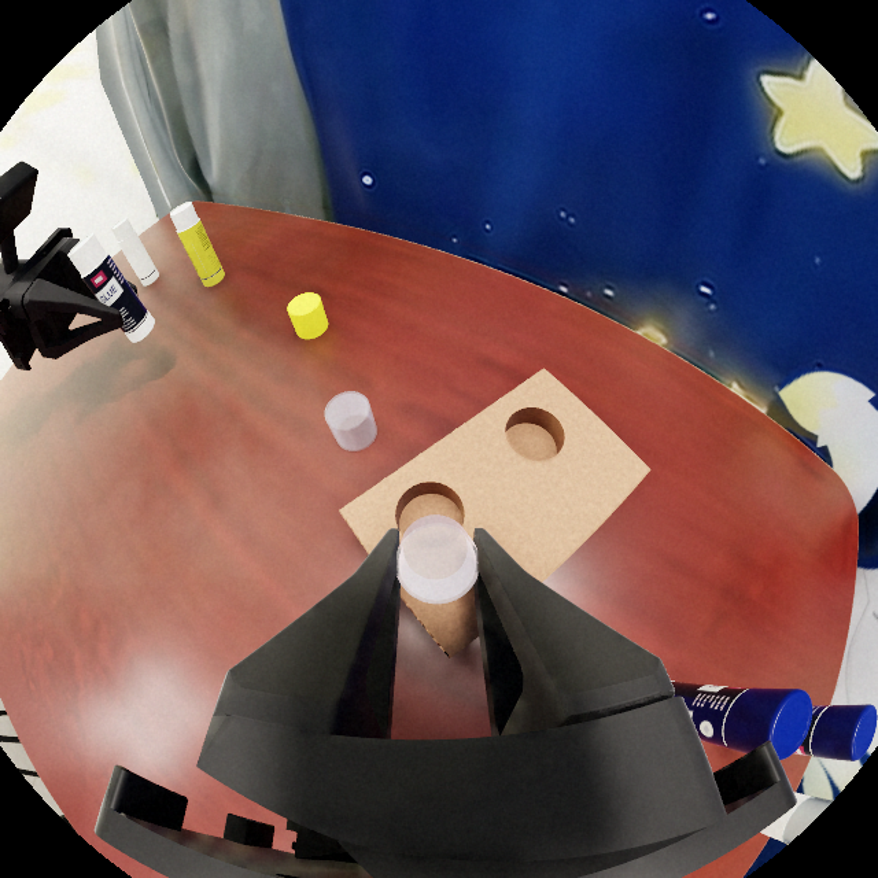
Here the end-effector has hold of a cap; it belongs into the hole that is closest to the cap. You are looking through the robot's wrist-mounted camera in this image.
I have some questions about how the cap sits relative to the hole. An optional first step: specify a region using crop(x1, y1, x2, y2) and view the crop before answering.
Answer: crop(310, 420, 600, 710)
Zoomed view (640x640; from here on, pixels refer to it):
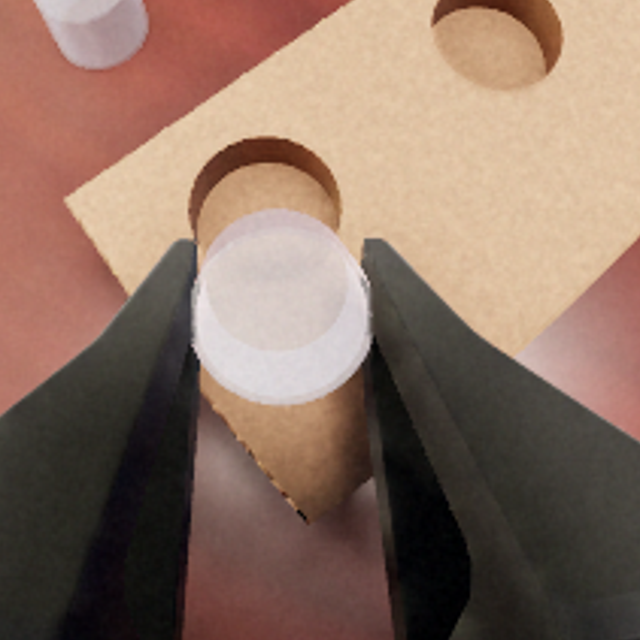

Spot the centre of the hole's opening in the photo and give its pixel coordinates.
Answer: [264, 206]

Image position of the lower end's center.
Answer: [277, 284]

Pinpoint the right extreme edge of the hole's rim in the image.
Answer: [341, 206]

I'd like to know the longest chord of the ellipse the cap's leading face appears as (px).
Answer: 154

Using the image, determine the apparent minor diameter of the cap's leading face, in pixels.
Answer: 147

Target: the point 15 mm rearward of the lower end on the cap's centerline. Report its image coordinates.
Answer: [280, 304]

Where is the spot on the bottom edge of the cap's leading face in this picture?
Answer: [276, 357]

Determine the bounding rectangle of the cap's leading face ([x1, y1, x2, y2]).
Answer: [200, 209, 354, 357]

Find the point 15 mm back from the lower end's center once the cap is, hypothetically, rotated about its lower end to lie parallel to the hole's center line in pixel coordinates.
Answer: [274, 263]

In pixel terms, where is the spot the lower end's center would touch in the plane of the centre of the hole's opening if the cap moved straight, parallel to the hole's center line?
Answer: [279, 300]

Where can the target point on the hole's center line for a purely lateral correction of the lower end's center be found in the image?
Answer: [261, 182]

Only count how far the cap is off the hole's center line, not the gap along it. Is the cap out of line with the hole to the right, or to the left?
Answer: right

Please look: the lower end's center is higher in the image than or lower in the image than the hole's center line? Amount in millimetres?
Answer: 17.8 mm lower

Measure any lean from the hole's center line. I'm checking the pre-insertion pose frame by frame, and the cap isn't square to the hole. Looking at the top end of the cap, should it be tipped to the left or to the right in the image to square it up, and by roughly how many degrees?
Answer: To the left, about 3°

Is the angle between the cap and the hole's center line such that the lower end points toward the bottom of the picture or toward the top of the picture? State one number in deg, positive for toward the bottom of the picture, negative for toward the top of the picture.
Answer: -23

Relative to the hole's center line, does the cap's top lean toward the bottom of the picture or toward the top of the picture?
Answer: down
